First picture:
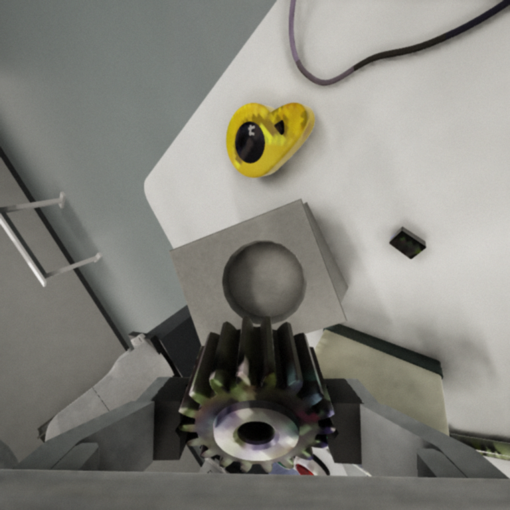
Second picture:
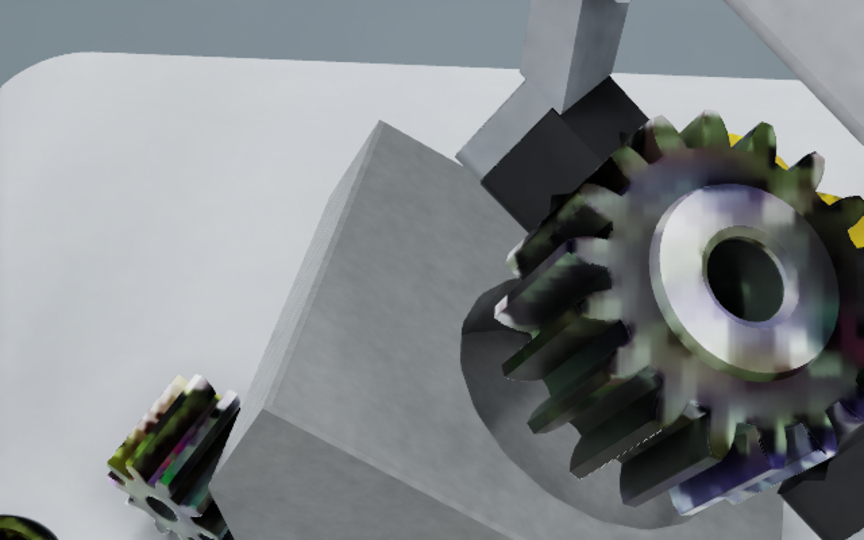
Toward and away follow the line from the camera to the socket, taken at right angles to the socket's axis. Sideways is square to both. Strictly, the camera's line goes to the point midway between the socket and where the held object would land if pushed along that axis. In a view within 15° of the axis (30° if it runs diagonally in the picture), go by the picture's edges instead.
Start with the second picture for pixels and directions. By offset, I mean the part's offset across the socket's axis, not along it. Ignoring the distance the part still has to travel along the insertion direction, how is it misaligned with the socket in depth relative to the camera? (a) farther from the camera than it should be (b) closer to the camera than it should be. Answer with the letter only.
b
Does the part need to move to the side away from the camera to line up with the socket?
Yes
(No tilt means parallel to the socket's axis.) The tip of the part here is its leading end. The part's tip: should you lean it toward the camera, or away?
toward
